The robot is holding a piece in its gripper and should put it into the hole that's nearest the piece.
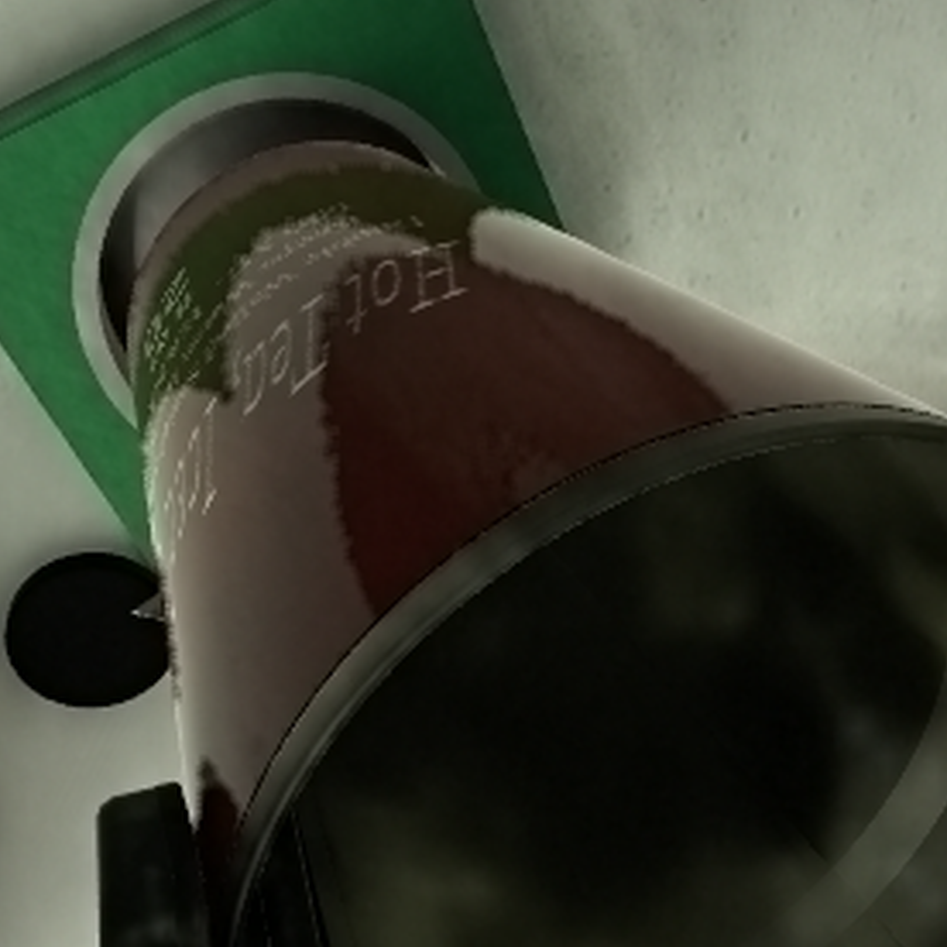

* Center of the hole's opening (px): [294, 293]
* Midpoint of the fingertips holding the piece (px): [205, 838]
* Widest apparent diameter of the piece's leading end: 379 px
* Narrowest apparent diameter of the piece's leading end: 348 px
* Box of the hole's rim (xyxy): [97, 98, 477, 465]
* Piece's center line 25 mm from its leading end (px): [357, 381]
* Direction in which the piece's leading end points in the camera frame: [-0.32, -0.42, 0.85]
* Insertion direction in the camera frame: [-0.22, -0.42, 0.88]
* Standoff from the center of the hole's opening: 15.3 mm
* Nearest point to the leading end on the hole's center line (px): [304, 318]
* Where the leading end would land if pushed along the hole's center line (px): [308, 305]
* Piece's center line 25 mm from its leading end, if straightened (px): [342, 380]
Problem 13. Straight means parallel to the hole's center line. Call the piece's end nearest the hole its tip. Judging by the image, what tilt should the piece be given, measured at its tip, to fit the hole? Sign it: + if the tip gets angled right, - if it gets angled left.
5.1°
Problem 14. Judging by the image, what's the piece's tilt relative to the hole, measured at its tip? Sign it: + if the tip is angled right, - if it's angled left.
-5.1°
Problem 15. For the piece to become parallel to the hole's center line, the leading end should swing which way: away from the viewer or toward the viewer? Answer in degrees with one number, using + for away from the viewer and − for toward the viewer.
+3.1
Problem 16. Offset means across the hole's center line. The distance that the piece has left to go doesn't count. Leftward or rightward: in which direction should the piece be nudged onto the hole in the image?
Leftward
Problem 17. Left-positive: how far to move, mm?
1.6 mm
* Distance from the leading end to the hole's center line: 3.7 mm
